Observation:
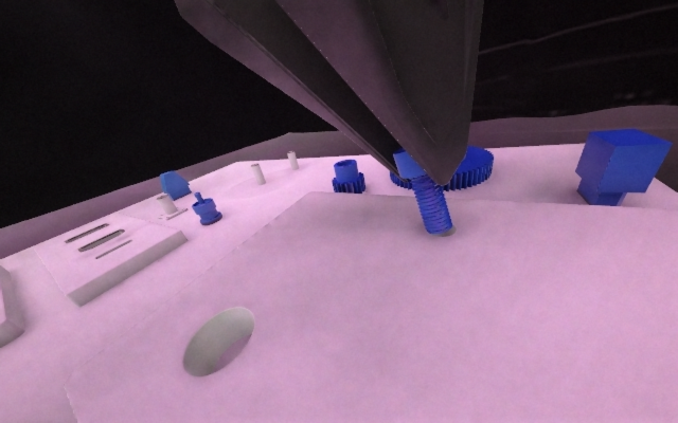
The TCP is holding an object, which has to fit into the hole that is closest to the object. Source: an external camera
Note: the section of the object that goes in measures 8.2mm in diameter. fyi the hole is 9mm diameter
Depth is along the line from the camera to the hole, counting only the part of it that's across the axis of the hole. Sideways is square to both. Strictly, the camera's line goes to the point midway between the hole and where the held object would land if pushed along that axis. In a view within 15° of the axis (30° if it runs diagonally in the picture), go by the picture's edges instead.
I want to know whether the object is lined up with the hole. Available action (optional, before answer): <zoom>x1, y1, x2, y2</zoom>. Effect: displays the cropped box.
<zoom>370, 140, 520, 290</zoom>
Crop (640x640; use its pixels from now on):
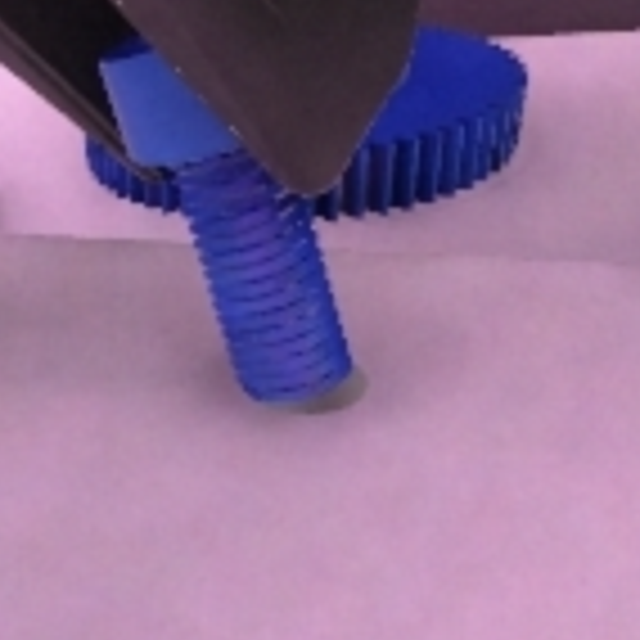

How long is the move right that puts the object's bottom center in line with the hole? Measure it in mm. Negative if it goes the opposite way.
1

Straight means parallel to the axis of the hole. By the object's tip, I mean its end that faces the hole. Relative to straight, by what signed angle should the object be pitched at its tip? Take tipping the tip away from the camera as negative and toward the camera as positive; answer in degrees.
-5°

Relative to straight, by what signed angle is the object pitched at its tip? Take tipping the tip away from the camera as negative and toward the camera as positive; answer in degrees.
+5°

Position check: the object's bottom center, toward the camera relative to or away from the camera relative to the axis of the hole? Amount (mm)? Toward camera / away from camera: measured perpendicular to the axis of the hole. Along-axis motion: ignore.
toward, 4 mm

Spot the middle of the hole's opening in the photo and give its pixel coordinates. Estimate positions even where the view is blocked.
(302, 376)

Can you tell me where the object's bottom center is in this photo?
(294, 374)

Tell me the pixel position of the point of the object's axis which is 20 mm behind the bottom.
(219, 132)

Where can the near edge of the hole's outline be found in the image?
(301, 410)

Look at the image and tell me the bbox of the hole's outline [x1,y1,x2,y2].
[242, 346, 366, 410]

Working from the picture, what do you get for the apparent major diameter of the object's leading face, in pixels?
116 px

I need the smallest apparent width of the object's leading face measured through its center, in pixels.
52 px

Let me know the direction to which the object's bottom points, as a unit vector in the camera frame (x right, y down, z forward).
[0.40, 0.88, 0.28]

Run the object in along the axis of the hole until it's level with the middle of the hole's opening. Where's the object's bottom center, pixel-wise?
(293, 404)

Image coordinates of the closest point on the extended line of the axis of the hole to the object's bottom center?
(303, 347)
